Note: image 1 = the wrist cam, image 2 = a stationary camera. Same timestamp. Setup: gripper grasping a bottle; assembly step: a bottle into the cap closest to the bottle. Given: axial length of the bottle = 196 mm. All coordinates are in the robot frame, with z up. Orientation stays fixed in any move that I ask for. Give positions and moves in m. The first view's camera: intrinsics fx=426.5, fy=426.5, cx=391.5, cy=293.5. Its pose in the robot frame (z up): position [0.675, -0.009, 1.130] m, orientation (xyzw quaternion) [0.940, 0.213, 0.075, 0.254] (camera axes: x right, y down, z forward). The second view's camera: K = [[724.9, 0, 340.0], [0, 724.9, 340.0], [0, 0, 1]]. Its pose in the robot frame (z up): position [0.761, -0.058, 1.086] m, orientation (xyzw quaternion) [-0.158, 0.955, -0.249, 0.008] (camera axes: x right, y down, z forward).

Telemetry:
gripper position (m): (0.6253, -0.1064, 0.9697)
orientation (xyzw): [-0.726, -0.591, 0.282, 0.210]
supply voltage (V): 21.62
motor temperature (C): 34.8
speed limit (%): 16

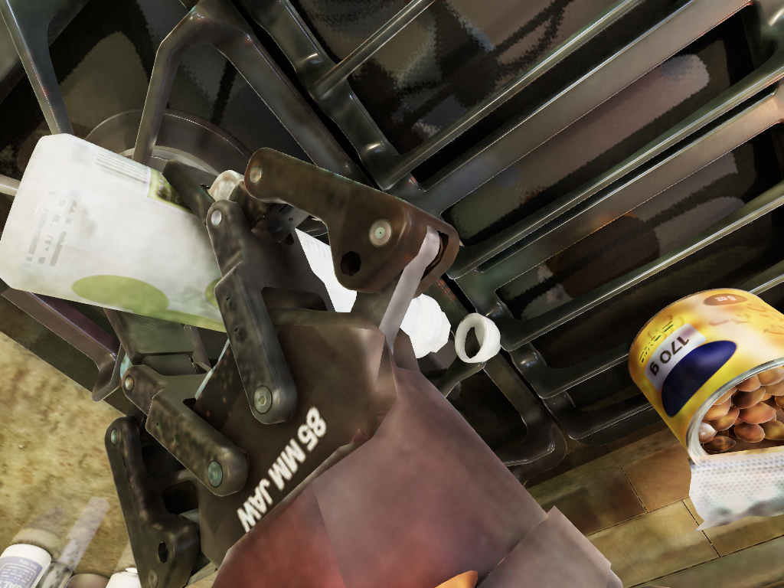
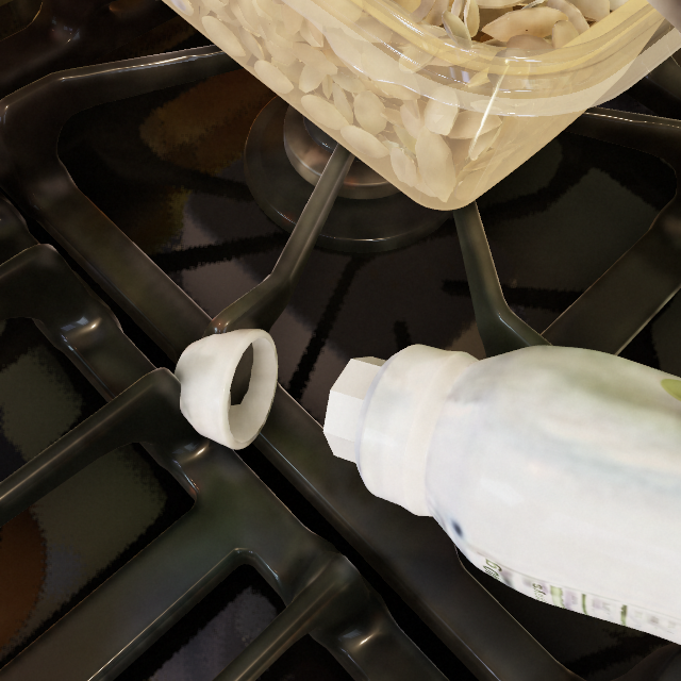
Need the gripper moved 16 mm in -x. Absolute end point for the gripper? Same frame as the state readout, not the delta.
(0.6093, -0.1064, 0.9697)
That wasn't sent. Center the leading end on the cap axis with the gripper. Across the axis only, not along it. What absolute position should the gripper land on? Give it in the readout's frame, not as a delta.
(0.6251, -0.1050, 0.9690)
